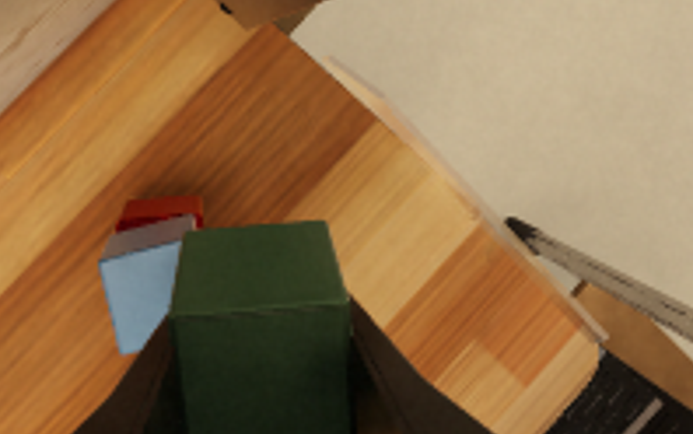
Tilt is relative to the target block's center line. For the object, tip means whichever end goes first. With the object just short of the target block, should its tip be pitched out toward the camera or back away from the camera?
Back away from the camera
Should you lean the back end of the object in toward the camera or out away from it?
toward
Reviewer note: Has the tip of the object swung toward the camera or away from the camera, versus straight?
The tip has swung 12° toward the camera.
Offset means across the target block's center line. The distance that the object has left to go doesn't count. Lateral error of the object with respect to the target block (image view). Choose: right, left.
Right
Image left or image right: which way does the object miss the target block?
Image right
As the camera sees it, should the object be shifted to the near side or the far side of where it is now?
the far side
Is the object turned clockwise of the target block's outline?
Yes.
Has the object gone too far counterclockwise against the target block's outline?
No
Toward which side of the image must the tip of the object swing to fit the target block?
Left
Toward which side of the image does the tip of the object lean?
Right
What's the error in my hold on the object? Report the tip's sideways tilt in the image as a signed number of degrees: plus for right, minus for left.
5°
